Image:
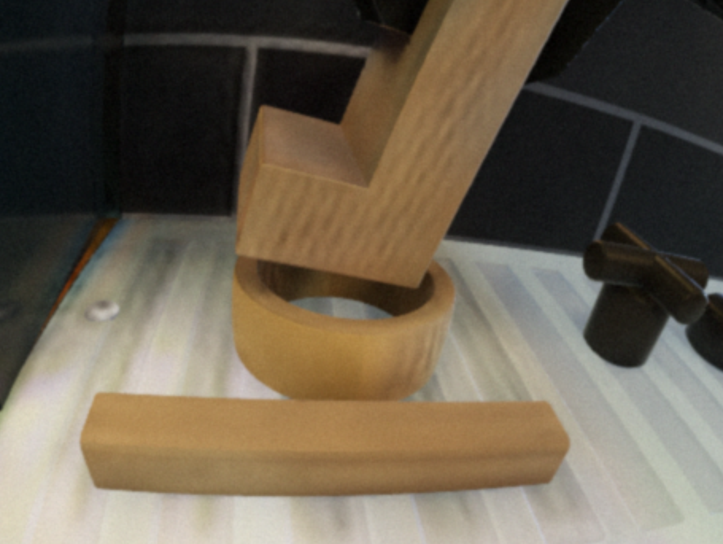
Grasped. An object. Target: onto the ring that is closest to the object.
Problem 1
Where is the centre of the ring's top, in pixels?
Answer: (346, 271)
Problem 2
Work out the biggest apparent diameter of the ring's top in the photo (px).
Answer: 224 px
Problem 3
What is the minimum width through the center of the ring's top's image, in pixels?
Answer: 106 px
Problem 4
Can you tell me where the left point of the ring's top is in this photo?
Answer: (235, 258)
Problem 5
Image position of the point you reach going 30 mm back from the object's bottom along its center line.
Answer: (386, 64)
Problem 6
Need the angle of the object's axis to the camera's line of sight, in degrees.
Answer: 64 degrees
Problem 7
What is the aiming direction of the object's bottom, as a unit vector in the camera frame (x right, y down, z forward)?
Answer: [-0.40, 0.73, 0.55]
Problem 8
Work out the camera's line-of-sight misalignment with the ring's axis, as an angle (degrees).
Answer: 63 degrees
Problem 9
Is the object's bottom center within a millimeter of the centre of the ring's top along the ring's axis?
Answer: No
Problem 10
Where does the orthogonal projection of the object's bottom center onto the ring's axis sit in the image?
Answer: (352, 234)
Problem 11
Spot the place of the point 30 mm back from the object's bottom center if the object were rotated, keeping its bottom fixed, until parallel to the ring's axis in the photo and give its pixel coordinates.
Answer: (347, 53)
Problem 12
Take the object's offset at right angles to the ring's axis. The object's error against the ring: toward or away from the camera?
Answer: Away
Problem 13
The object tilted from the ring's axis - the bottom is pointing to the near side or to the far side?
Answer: Far side
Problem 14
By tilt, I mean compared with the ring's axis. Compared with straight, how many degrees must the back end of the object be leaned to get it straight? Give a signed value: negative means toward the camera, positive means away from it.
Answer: +4°
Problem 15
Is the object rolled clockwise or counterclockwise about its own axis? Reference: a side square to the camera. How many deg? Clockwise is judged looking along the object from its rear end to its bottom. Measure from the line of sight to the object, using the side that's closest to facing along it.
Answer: Counterclockwise, 16 degrees
